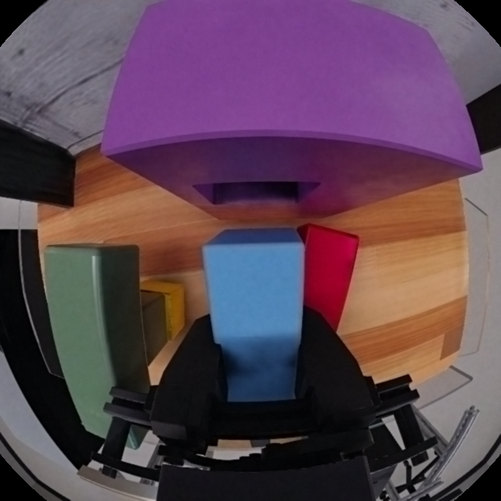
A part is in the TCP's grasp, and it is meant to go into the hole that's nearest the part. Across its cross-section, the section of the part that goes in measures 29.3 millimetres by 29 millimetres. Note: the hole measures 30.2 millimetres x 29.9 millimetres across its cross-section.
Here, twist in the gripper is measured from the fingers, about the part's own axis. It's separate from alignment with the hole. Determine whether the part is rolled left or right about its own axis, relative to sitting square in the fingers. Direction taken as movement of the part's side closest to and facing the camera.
left

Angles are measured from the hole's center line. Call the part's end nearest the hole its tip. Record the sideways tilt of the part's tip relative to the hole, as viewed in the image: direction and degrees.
Left, 1.5°

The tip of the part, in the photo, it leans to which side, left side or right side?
left

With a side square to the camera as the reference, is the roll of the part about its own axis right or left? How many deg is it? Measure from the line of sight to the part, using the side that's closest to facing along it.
5.5 degrees left

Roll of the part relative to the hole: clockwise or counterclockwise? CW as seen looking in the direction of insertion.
counterclockwise

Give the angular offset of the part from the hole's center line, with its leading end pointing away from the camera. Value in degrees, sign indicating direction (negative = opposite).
-11.5

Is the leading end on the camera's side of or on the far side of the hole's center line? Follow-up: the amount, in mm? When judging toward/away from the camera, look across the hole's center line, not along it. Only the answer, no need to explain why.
11 mm to the far side

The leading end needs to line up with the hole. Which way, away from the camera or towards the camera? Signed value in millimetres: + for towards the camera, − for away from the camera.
+11

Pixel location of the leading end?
[255, 234]

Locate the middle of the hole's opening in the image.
[256, 195]

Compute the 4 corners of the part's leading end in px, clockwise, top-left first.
[199, 245], [223, 229], [295, 226], [305, 242]

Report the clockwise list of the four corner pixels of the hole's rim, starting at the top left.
[189, 184], [322, 182], [297, 203], [213, 204]

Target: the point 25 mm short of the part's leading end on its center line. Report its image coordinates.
[258, 301]

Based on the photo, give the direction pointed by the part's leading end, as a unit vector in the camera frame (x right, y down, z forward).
[-0.05, -0.97, -0.24]

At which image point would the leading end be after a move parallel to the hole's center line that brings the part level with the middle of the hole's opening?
[255, 201]
